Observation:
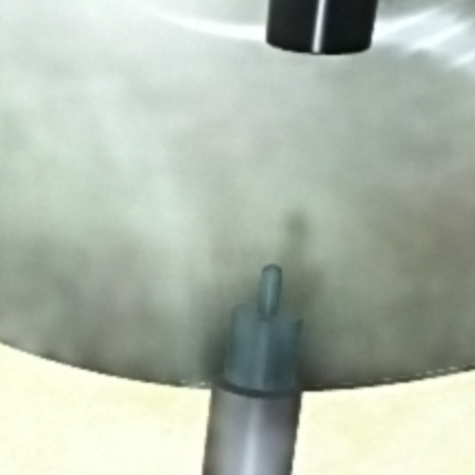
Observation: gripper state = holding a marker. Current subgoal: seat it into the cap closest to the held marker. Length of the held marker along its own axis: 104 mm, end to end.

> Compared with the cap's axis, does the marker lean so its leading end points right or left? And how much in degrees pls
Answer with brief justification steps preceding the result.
Leading end at [272, 263]
20 mm back along its center line: [255, 407]
If it were straight, that would be at [258, 399]
The difference has a component of 1.8 px left
At about 7.38 px/mm, that's 1.8 / 7.38 = 0.2 mm
Its back end leans asin(0.2 / 20) = 1° that way, so its leading end points right
Final answer: Right, 1 degree

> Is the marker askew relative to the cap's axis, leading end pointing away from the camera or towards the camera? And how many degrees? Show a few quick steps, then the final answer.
Leading end at [272, 263]
20 mm back along its center line: [255, 407]
If it were straight, that would be at [258, 399]
The difference has a component of 9.9 px towards the camera
At about 3.29 px/mm, that's 9.9 / 3.29 = 3.0 mm
Its back end leans asin(3.0 / 20) = 9° that way, so its leading end points away from the camera
Final answer: Away, 9 degrees
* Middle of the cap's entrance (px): [317, 44]
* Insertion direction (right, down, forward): [0.01, -0.89, -0.45]
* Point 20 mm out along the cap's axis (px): [298, 208]
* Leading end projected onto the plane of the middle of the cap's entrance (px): [297, 41]
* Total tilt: 9 degrees
